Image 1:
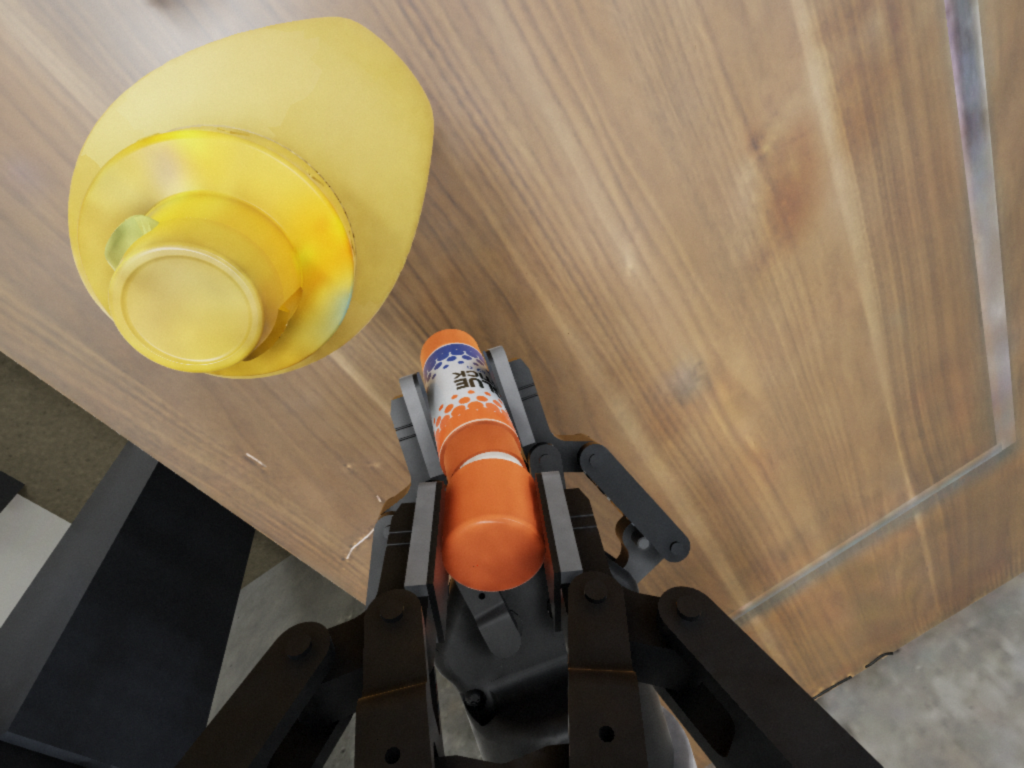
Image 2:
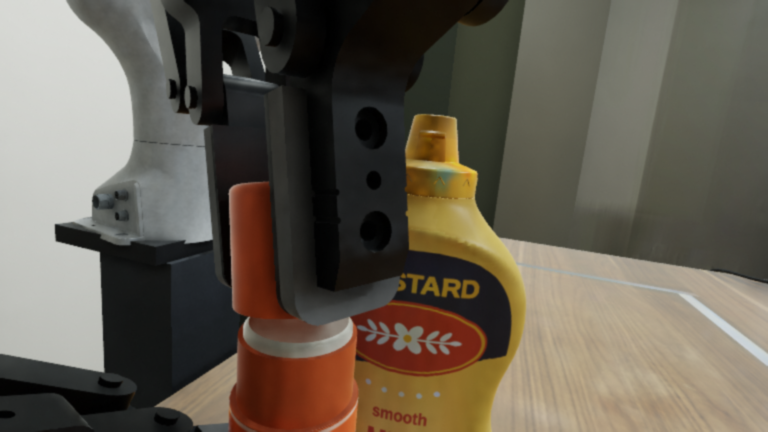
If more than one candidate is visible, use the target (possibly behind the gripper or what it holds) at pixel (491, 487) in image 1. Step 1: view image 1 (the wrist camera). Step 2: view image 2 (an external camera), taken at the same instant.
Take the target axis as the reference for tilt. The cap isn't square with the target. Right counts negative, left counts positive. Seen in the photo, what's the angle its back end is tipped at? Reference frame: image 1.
10°
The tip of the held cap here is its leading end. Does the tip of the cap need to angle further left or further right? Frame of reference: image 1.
Further left
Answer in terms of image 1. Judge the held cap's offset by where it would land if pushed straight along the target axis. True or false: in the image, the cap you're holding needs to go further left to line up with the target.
False
